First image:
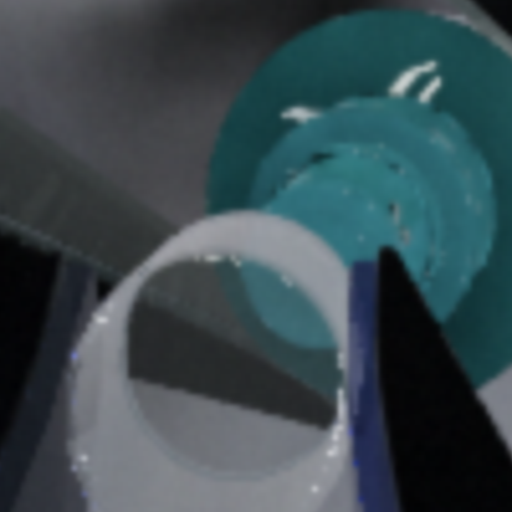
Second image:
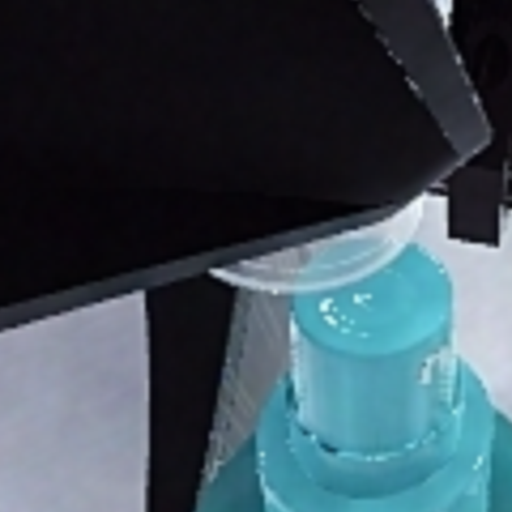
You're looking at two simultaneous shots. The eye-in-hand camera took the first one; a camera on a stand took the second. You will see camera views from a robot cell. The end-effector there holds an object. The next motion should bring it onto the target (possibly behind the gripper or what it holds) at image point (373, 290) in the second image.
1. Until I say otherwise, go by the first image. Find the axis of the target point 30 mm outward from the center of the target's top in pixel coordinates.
[237, 337]
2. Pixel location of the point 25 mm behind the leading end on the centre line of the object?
[208, 404]
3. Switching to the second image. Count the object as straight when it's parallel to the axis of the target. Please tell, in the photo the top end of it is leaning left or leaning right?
right
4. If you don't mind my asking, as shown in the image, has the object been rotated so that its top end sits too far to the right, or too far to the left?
Its top end sits 6° too far to the right.
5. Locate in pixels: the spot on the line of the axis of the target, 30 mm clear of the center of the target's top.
[357, 3]
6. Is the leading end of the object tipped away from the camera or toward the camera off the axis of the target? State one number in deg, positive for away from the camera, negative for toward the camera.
7
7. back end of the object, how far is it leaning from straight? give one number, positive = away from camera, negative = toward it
-7°
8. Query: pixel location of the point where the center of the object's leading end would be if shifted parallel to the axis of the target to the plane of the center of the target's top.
[307, 273]
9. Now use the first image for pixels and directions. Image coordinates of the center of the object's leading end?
[243, 343]
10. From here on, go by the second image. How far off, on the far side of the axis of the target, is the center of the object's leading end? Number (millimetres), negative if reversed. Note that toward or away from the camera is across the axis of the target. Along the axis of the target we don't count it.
3
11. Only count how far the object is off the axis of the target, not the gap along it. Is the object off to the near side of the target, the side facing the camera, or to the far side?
far
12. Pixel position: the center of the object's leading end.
[296, 191]
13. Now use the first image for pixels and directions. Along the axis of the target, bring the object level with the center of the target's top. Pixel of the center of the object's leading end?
[271, 317]
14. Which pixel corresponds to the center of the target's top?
[319, 265]
